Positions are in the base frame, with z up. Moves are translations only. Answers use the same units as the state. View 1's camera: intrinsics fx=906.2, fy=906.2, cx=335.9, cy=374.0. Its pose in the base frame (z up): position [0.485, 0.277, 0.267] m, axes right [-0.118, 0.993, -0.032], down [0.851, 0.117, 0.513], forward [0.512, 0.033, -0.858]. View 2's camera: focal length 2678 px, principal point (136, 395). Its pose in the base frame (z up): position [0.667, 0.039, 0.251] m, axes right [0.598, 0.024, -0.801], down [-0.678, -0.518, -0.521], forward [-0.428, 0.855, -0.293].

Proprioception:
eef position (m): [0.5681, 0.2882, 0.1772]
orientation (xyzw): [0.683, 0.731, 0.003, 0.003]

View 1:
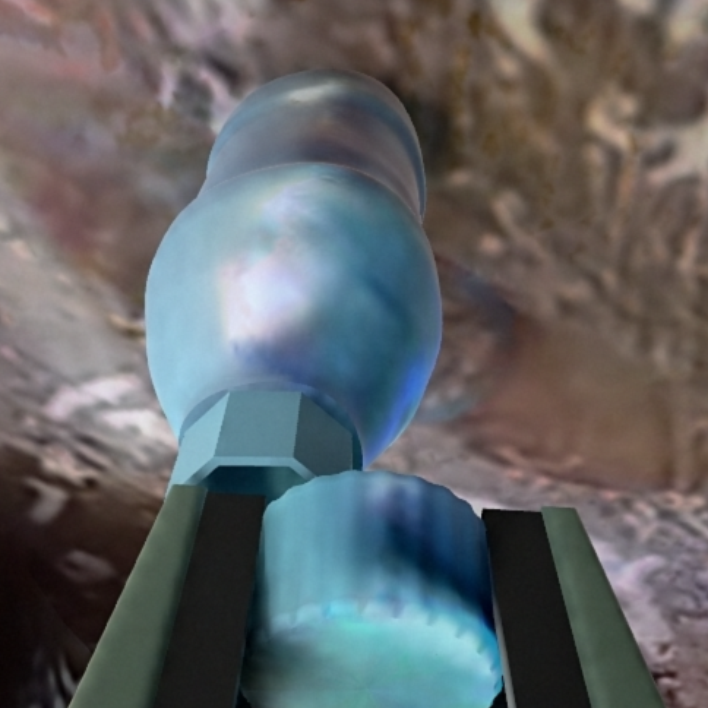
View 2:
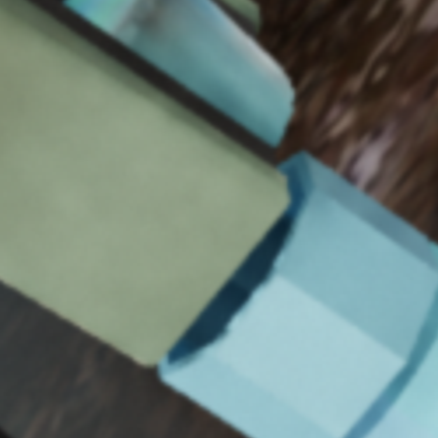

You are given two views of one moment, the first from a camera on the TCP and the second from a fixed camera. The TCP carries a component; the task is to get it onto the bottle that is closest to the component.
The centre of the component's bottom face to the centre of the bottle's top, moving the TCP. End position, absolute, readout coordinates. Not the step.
[0.5705, 0.2733, 0.1728]
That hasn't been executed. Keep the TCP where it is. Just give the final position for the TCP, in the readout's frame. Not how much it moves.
[0.5681, 0.2882, 0.1772]
